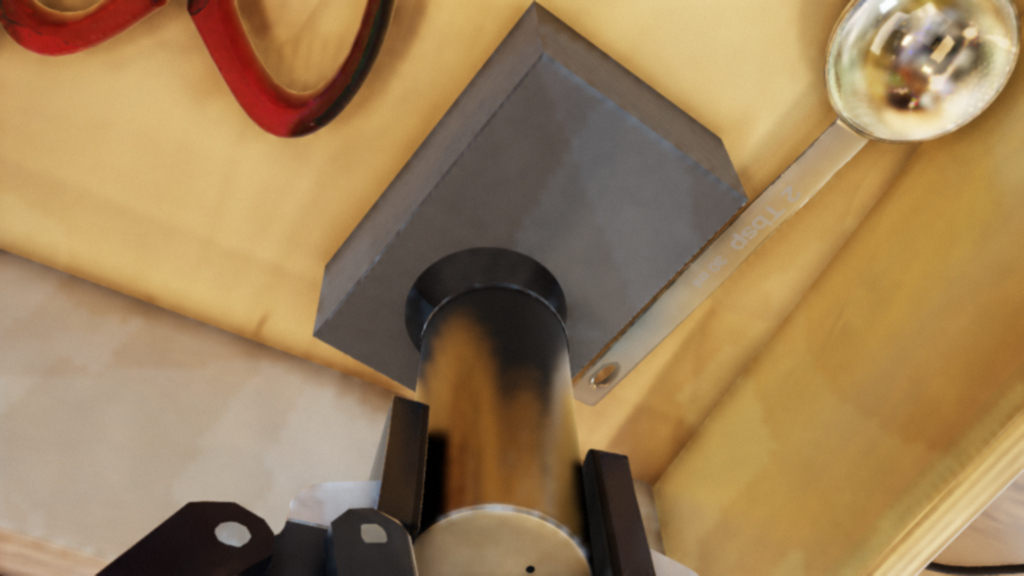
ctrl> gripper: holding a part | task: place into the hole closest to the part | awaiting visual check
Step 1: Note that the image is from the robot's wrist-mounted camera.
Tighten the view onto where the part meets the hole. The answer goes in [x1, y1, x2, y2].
[350, 86, 840, 576]
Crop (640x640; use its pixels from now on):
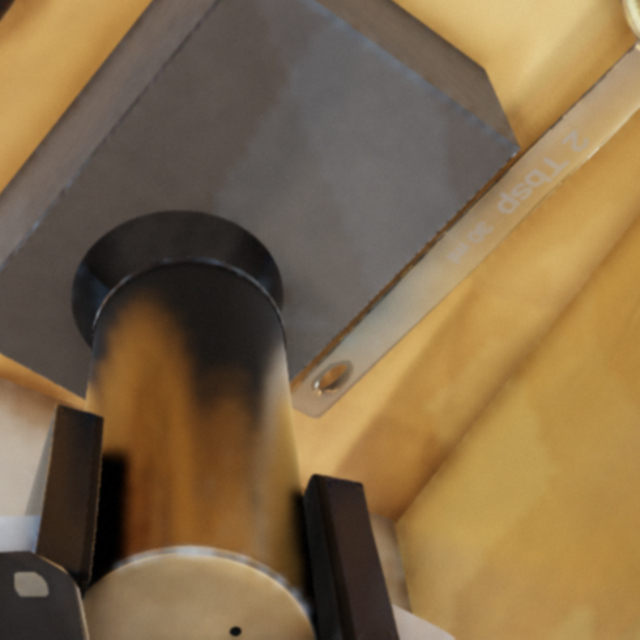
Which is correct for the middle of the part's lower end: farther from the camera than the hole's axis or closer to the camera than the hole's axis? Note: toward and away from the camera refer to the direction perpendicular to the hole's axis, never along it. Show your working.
Leading end at (188, 343), hole at (177, 300)
Gap along the axis ≈ 17.1 mm
Pushed straight in, it lands at (185, 286)
Its miss has a component of 13.7 px closer to the camera
Scale that way ≈ 4.5 px/mm
Offset = 13.7 / 4.5 = 3.0 mm
Answer: Closer
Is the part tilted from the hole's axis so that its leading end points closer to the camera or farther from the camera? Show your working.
If it were straight, the part would be seen about 37° from end-on
It's seen about 29° from end-on
Its back end leans 37 - 29 = 8° closer to the camera, so its leading end points farther from the camera
Answer: Farther
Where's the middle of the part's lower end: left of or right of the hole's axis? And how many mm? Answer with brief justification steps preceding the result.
Leading end at (188, 343), hole at (177, 300)
Gap along the axis ≈ 17.1 mm
Pushed straight in, it lands at (185, 286)
Its miss has a component of 8.9 px right
Scale that way ≈ 5.49 px/mm
Offset = 8.9 / 5.49 = 1.6 mm
Answer: Right, 1.6 mm
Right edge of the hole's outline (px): (283, 295)
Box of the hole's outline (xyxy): [71, 210, 282, 383]
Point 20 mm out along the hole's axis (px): (180, 367)
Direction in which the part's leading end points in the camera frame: [-0.02, -0.43, 0.90]
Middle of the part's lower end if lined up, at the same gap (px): (180, 357)
